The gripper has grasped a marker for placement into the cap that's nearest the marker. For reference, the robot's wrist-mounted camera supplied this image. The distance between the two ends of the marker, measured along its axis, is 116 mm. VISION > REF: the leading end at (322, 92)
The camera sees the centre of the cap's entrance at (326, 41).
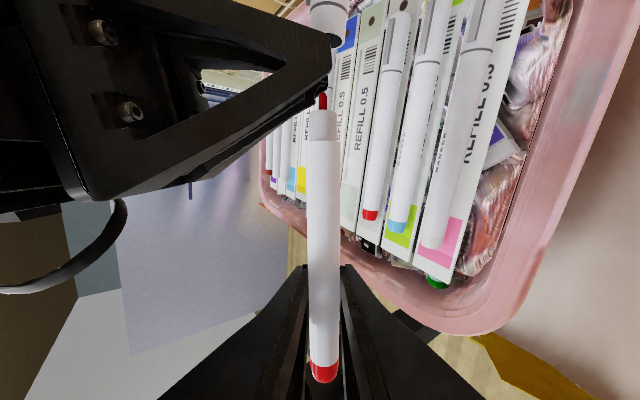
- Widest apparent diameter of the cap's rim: 31 px
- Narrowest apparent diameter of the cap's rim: 16 px
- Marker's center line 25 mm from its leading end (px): (323, 161)
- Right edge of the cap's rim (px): (342, 42)
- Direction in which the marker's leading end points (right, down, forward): [-0.01, -0.99, -0.15]
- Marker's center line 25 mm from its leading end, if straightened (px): (317, 161)
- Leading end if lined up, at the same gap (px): (322, 96)
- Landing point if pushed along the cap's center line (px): (327, 32)
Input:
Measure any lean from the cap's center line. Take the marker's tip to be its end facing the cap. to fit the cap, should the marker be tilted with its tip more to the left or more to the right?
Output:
right
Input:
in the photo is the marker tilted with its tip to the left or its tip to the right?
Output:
left
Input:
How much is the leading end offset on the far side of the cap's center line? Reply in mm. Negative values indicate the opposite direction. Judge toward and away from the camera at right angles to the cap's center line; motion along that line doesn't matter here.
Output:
-6
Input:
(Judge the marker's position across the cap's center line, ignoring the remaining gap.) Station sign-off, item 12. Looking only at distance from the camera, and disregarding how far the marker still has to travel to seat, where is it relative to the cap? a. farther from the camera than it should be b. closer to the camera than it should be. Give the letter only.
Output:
b
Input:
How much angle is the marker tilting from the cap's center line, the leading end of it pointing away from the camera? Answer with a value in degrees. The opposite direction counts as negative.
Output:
+3
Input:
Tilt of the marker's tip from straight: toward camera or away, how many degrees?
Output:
Away, 3°
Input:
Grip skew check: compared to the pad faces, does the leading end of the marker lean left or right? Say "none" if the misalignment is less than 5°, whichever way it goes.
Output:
none
